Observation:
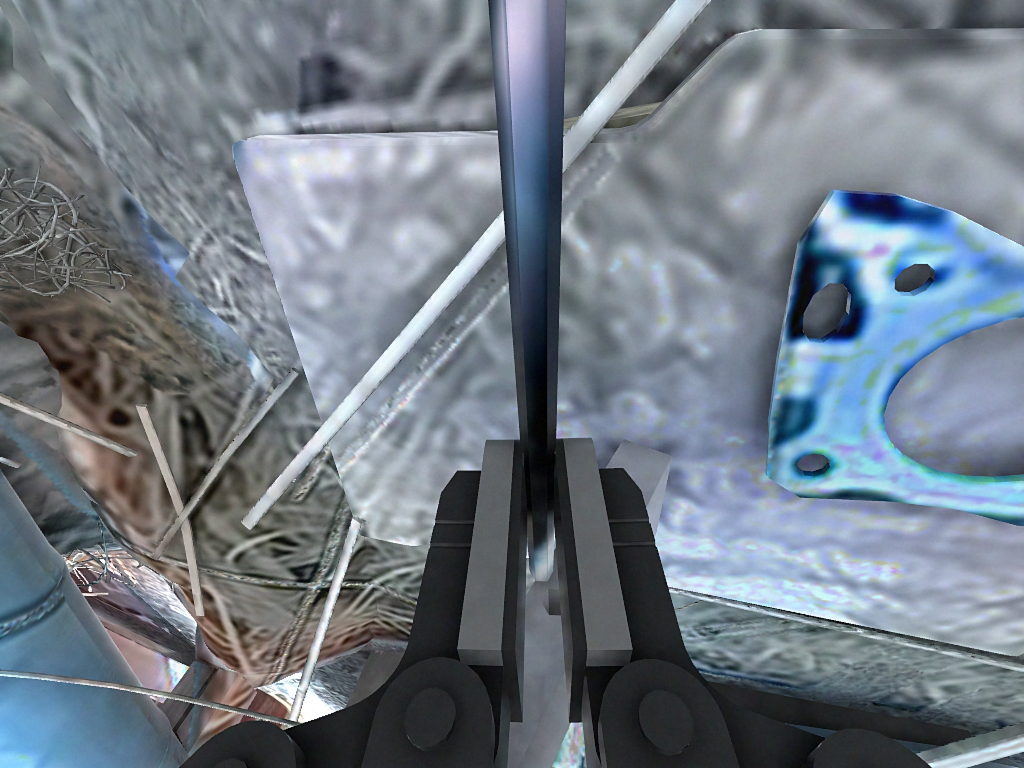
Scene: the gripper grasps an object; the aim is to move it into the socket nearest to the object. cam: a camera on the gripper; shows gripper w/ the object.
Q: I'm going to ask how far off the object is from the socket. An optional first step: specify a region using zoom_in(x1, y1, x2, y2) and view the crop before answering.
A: zoom_in(460, 500, 620, 660)
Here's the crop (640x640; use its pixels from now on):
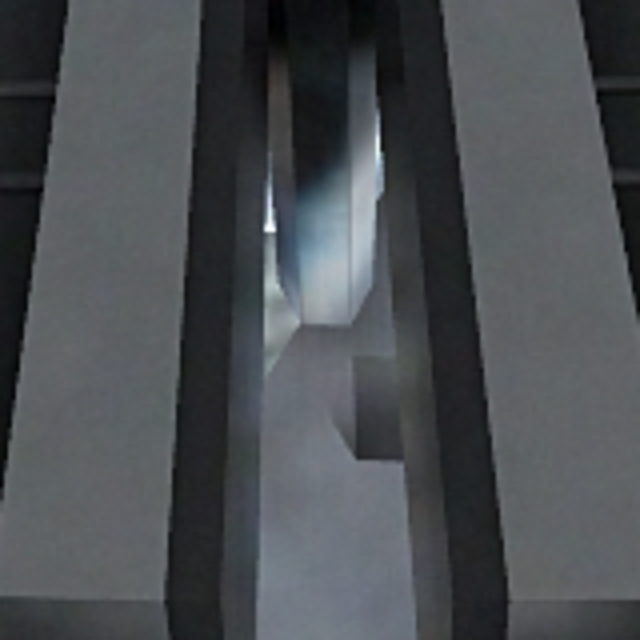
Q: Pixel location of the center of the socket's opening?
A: (385, 408)
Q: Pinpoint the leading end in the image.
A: (325, 283)
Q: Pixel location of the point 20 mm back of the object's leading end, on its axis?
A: (321, 142)
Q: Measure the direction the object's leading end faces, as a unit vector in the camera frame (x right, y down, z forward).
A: [0.06, 0.69, 0.73]
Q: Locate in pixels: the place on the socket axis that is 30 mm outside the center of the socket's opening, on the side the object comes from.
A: (384, 102)
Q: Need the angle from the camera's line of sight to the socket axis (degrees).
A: 28
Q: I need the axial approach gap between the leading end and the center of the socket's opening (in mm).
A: 1.4
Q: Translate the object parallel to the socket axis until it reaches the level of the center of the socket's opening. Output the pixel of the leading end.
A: (325, 295)
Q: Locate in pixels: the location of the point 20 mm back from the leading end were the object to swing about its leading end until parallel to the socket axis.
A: (317, 86)
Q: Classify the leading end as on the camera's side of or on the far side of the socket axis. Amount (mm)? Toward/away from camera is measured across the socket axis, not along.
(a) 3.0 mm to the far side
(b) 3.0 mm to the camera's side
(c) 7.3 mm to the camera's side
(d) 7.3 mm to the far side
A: d
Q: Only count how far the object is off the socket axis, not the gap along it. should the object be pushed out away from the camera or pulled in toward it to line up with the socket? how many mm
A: pulled in toward the camera, 7.3 mm
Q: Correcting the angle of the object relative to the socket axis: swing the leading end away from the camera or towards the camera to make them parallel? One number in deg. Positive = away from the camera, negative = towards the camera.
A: -10
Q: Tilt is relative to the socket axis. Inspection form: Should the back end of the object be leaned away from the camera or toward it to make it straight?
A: The back end should be leaned 10° away from the camera.
